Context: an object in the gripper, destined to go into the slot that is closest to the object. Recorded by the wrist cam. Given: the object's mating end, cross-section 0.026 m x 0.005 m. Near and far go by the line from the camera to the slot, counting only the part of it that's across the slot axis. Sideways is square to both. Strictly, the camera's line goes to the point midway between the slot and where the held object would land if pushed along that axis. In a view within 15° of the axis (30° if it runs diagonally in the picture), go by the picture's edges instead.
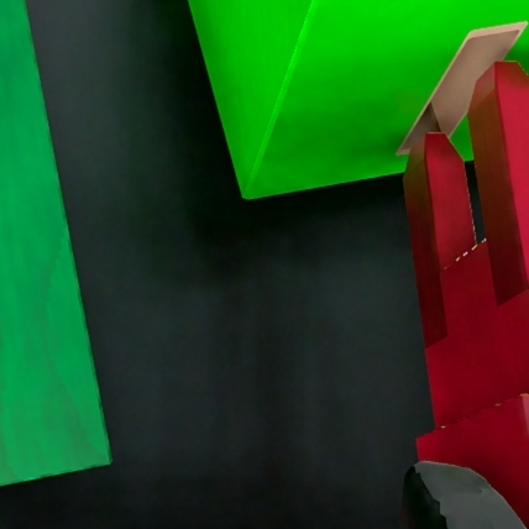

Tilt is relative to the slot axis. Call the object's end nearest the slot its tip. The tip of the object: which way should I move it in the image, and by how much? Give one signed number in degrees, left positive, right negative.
10°

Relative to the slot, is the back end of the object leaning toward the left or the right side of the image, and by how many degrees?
Toward the left side, 10 degrees

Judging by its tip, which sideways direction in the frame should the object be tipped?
Left

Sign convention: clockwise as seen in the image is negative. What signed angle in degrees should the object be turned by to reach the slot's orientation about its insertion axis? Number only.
5

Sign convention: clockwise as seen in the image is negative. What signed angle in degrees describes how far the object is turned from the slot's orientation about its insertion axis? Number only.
-5
